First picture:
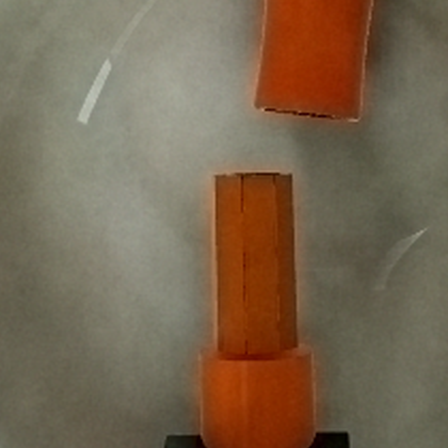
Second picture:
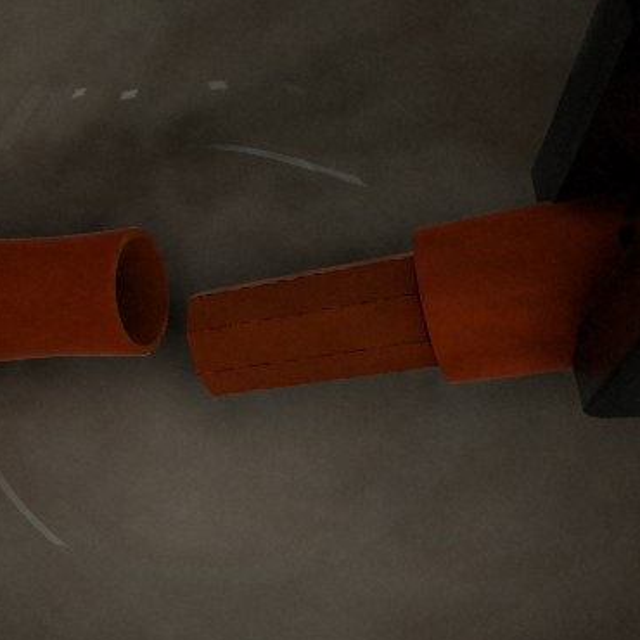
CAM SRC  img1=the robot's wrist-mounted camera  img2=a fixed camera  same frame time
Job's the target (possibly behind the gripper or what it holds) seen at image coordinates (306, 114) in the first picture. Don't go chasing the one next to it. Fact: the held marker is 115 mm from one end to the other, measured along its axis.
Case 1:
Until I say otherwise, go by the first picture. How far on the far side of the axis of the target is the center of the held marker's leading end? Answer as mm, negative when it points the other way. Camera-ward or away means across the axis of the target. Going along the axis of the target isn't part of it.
0

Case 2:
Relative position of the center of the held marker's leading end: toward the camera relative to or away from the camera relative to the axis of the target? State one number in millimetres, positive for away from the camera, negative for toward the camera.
0

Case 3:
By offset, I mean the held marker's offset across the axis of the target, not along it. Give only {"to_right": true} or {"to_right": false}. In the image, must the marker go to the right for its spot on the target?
{"to_right": true}

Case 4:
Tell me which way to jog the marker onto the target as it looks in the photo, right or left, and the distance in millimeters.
Right, 8 millimeters

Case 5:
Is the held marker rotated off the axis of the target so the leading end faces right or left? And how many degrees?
8.3° left

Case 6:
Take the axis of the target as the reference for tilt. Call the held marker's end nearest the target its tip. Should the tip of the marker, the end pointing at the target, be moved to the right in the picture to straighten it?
Yes
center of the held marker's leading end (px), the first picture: (250, 174)
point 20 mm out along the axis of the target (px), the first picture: (293, 240)
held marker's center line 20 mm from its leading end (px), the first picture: (254, 303)
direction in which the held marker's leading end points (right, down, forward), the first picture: [-0.03, -0.98, 0.19]
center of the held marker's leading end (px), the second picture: (207, 342)
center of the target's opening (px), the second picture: (141, 291)
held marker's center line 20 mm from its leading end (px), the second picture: (370, 316)
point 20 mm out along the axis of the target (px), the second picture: (286, 282)
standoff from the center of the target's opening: 11 mm
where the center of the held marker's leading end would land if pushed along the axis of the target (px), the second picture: (133, 344)
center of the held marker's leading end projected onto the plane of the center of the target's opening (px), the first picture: (258, 108)
